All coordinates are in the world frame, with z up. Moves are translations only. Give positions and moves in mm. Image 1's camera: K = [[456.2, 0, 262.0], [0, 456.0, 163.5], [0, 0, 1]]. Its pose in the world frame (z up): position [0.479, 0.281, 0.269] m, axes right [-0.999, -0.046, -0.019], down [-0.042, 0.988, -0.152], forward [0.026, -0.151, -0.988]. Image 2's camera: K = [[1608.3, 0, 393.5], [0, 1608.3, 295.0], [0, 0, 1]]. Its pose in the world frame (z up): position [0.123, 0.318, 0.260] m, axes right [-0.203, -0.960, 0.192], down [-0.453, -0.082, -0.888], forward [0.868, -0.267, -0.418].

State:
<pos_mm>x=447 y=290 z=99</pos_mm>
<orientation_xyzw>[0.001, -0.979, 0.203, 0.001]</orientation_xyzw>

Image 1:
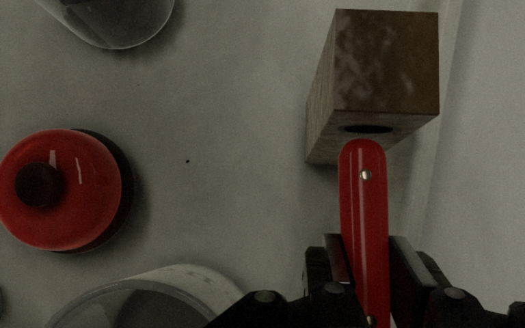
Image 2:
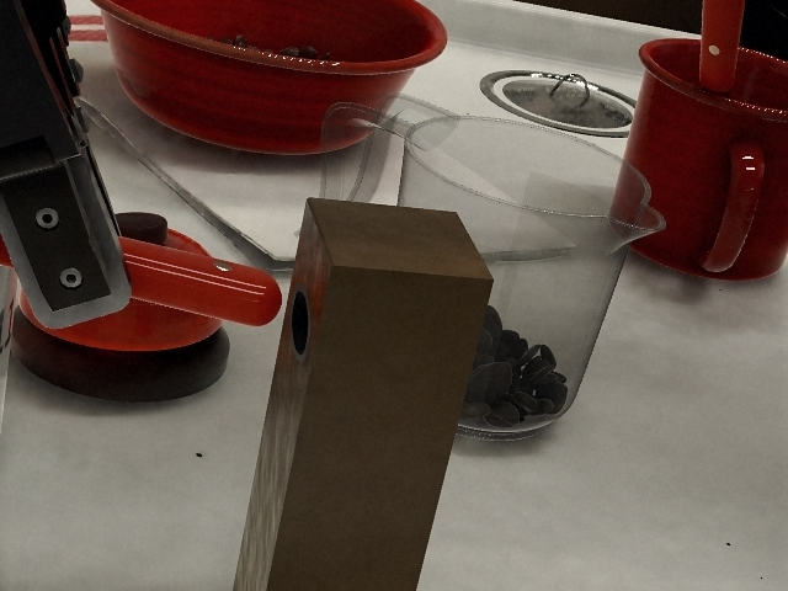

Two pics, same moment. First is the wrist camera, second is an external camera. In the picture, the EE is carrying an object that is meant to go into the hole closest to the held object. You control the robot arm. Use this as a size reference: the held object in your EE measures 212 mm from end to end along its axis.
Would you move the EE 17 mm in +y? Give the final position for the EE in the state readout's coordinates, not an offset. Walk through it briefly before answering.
Now at x=447 y=290 z=99
Move by x=0 y=17 z=0
x: 447 + 0 = 447
y: 290 + 17 = 307
z: 99 + 0 = 99
So: x=447 y=307 z=99
